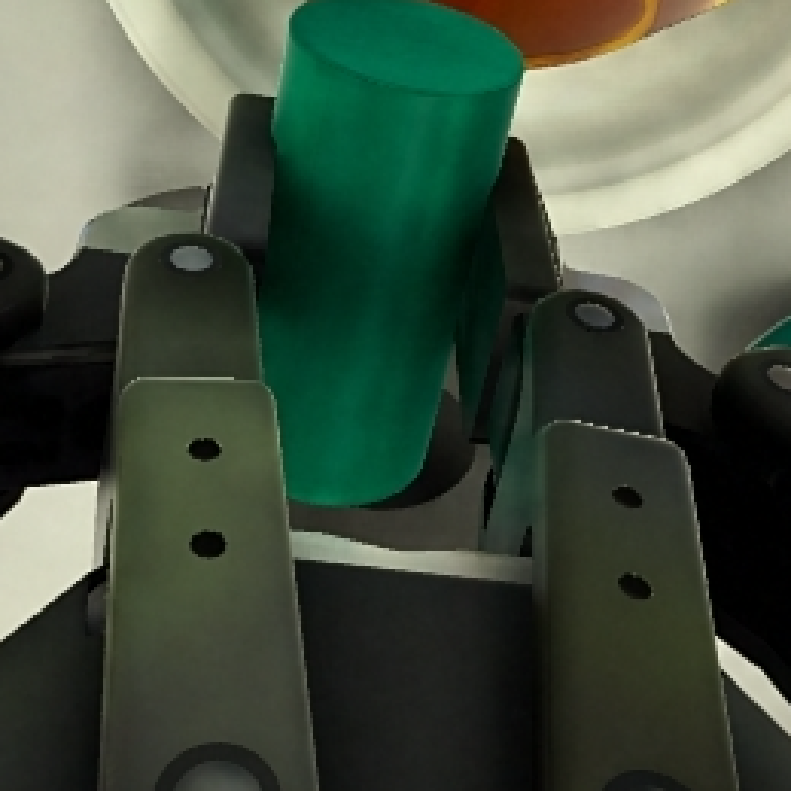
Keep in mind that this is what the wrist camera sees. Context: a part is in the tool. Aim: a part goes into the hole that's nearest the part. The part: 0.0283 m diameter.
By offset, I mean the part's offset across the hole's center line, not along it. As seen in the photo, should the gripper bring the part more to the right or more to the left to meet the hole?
It should bring it more to the right.
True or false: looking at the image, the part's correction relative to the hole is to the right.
True
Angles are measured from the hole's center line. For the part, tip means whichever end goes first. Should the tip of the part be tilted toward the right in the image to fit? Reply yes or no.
yes
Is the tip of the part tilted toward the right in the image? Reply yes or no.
no
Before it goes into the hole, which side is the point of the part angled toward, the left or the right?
It's angled toward the left.
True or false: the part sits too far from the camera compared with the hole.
False
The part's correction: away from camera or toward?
Away from the camera.
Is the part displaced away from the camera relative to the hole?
No
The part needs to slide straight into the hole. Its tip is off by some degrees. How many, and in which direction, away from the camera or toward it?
3 degrees, toward the camera.
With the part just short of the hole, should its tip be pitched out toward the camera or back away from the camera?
Back away from the camera
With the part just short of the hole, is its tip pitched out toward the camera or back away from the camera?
Out toward the camera
